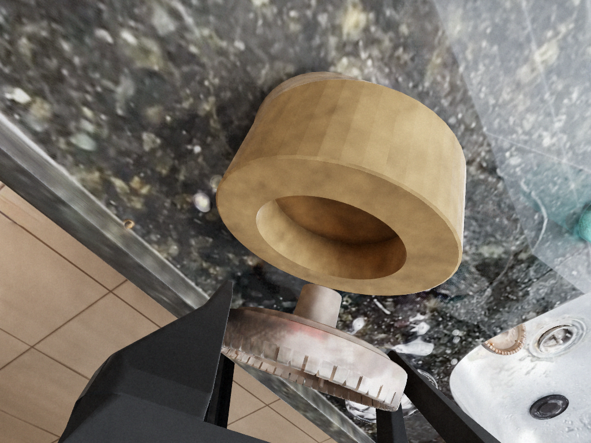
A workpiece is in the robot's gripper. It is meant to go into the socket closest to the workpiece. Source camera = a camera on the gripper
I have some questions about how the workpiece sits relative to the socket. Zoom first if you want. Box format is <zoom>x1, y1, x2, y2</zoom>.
<zoom>160, 160, 420, 420</zoom>
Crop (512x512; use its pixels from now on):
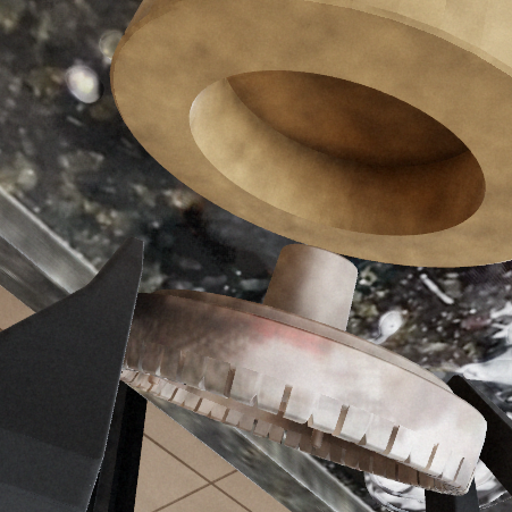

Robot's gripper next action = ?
Move the workpiece 4.3 mm left and 8.9 mm toward the camera. Then guide it straight in.

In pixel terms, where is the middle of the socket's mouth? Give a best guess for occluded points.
(328, 166)

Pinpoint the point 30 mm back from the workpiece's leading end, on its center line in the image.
(283, 388)

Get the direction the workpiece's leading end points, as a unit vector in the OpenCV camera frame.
[0.30, -0.82, 0.48]

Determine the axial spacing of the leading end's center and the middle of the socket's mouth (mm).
20.6 mm

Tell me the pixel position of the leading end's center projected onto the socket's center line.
(305, 242)

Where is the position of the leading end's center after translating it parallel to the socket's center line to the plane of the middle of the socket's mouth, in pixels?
(340, 186)
